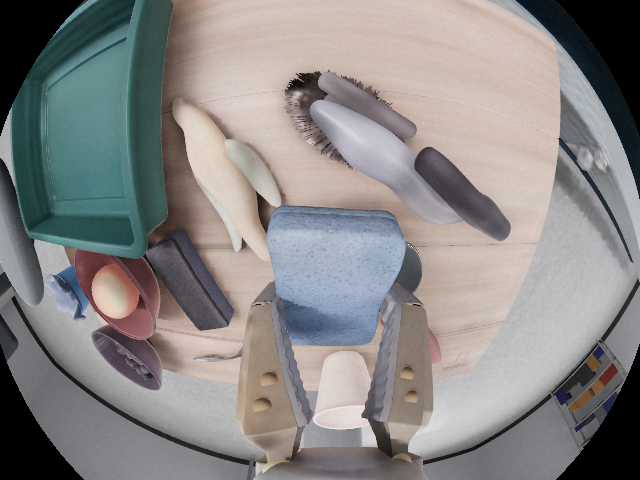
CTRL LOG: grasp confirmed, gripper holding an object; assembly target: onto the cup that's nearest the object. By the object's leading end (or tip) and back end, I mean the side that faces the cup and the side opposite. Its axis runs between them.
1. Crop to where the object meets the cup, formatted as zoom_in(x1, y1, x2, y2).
zoom_in(180, 130, 490, 440)
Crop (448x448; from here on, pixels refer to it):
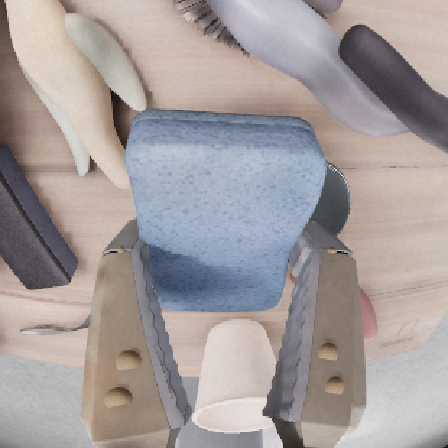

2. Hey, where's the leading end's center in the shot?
(220, 219)

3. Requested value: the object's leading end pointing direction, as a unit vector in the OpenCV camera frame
[0.01, -0.65, 0.76]

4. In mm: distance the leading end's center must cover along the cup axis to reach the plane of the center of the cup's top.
16.3 mm

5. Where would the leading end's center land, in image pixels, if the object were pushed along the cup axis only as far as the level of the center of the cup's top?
(219, 199)

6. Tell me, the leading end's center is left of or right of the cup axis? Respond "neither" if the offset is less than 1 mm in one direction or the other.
Left

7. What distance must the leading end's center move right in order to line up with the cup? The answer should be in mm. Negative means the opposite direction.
31.9

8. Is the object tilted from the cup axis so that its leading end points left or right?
Right

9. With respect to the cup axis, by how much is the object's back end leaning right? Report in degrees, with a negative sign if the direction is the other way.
-4

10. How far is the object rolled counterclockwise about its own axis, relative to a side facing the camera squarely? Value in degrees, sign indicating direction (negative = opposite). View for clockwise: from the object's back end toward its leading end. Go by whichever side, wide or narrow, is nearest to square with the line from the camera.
-3

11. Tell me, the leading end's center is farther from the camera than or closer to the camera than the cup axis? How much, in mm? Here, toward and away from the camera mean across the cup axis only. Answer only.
19.0 mm closer

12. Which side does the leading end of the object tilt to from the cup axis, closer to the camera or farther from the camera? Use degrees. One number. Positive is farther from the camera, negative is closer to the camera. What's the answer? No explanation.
-14
